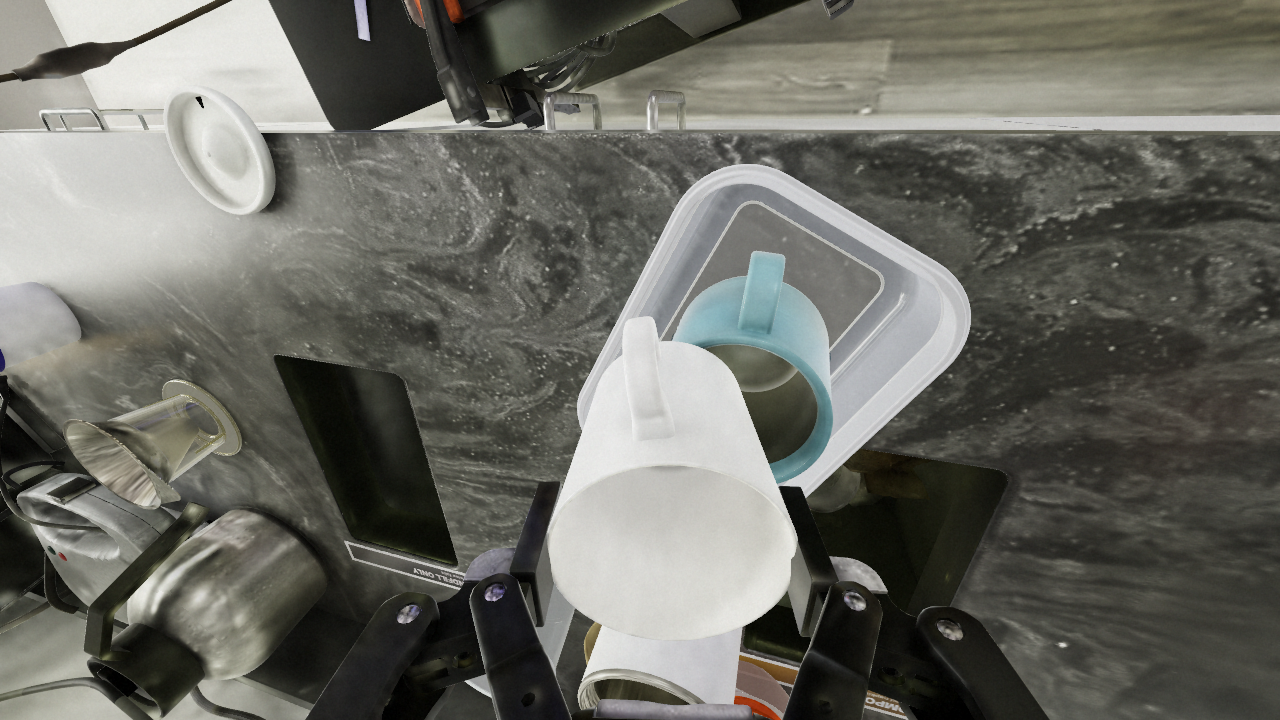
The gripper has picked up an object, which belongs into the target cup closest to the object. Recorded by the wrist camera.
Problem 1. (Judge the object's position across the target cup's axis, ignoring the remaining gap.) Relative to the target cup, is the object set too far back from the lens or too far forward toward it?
Too far forward toward the lens, 0.9 mm.
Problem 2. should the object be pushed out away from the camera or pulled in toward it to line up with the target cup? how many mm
pushed out away from the camera, 0.9 mm
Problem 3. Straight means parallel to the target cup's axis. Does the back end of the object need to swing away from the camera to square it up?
Yes
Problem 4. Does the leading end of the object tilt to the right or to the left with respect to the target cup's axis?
Left
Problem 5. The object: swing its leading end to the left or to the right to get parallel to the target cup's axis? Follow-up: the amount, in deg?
Right, 13°
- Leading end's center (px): [667, 407]
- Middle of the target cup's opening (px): [735, 418]
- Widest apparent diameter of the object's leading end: 147 px
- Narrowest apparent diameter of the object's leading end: 124 px
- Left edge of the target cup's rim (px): [656, 393]
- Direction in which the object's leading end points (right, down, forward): [0.04, -0.45, 0.89]
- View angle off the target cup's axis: 35°
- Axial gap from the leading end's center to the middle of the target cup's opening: 8.7 mm
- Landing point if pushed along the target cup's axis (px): [671, 397]
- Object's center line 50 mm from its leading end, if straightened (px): [634, 484]
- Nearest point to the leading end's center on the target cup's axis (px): [733, 430]
